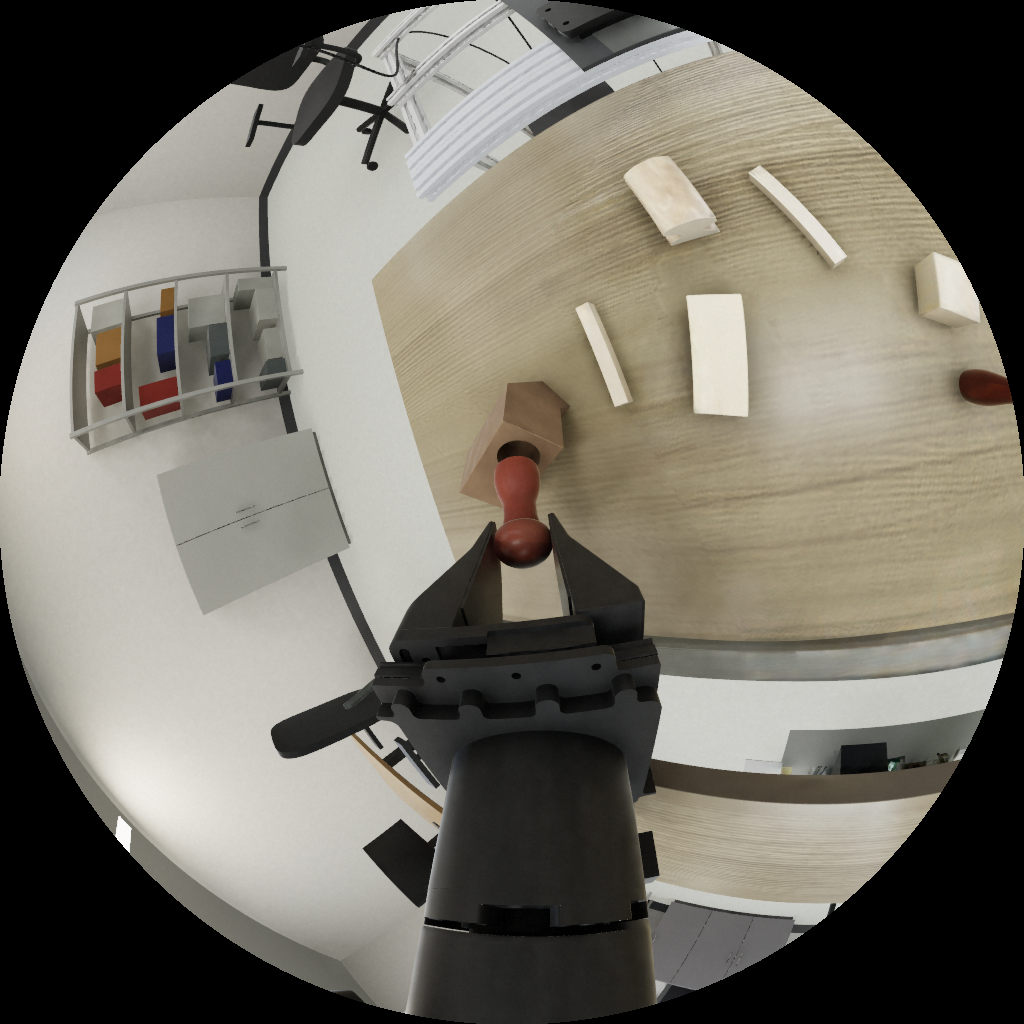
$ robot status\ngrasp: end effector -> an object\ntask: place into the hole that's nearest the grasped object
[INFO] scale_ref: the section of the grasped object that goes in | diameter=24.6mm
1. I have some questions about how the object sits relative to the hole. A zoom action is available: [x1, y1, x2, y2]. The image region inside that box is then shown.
[420, 400, 620, 600]
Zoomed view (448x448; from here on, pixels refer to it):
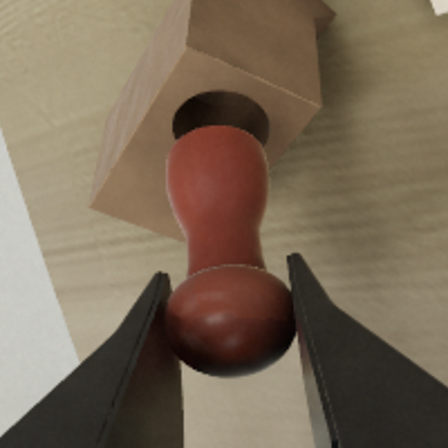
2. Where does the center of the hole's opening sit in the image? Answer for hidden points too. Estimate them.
(221, 128)
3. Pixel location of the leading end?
(216, 160)
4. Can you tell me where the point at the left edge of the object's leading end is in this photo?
(166, 161)
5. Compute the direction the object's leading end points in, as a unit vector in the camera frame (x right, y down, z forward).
[-0.06, -0.77, 0.63]
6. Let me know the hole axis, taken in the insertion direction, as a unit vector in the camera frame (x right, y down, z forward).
[0.05, -0.77, 0.64]
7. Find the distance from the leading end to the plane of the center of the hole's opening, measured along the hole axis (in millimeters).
15.9 mm
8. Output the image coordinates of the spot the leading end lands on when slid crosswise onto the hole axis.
(218, 171)
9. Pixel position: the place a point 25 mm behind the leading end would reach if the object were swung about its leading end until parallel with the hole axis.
(211, 239)
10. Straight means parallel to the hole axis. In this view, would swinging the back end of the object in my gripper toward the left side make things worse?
No
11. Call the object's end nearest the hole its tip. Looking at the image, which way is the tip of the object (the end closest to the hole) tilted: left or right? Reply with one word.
left
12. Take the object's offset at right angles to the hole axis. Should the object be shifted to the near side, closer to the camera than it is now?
No
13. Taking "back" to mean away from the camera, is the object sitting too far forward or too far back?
too far forward
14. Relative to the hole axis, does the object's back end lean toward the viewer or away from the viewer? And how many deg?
0°
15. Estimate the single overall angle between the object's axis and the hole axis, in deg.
6°
